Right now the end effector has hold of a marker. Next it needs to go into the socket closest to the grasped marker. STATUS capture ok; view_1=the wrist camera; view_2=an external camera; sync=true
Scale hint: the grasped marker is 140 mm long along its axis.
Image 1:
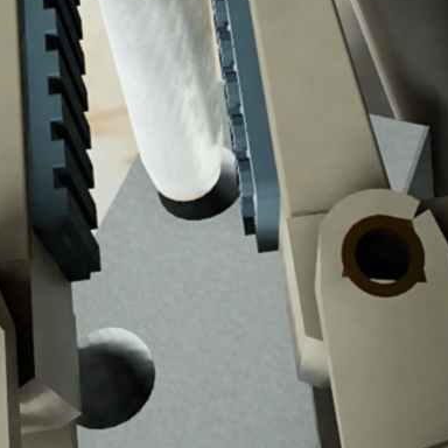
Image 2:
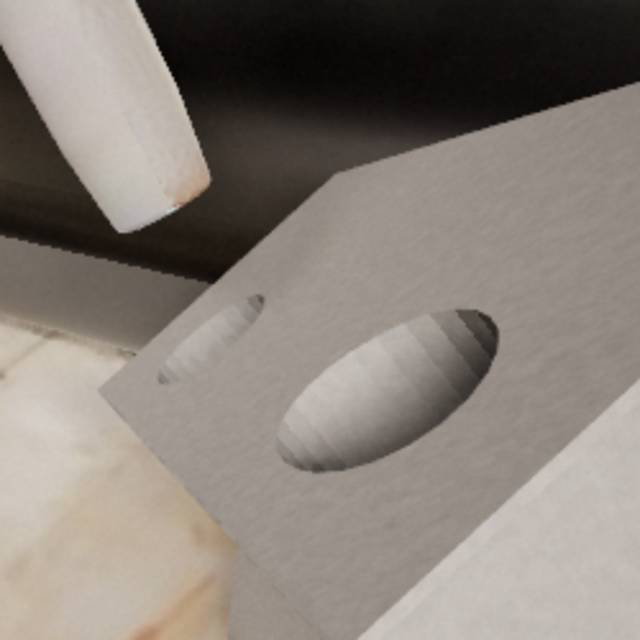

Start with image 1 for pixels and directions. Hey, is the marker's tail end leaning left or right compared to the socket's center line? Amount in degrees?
right, 4°

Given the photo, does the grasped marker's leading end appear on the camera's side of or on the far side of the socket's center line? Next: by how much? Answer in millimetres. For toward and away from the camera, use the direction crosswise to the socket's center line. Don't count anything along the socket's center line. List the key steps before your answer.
Image 1: leading end at (185, 169), socket at (199, 180)
Image 2: leading end at (164, 212), socket at (208, 341)
Let g be the gap along the axis, d the offset away from image 1's camera, and s the offset to the right in image 1
s ≈ -1.9 mm
In image 1 it looks 2.6 mm out along the axis: 0.59 g + 0.81 d + 0.01 s = 2.6
In image 2 it looks 15.0 mm out along the axis: 0.97 g + 0.17 d + 0.2 s = 15.0
Solving: g = 17.5 mm, d = -9.5 mm
Answer: camera's side, 9.5 mm

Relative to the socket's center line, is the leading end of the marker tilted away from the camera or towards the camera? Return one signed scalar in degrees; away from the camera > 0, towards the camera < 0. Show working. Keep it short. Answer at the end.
If it were straight, the marker would be seen about 37° from end-on
It's seen about 26° from end-on
Its tail end leans 37 - 26 = 11° towards the camera, so its leading end points away from the camera
Answer: 11
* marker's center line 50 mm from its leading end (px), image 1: (155, 16)
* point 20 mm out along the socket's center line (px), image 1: (178, 120)
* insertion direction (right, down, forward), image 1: [0.19, 0.68, 0.71]
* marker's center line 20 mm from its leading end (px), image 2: (79, 54)
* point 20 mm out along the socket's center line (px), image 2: (111, 227)
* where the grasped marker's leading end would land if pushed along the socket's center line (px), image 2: (255, 322)
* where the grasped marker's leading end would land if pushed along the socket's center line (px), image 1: (203, 221)
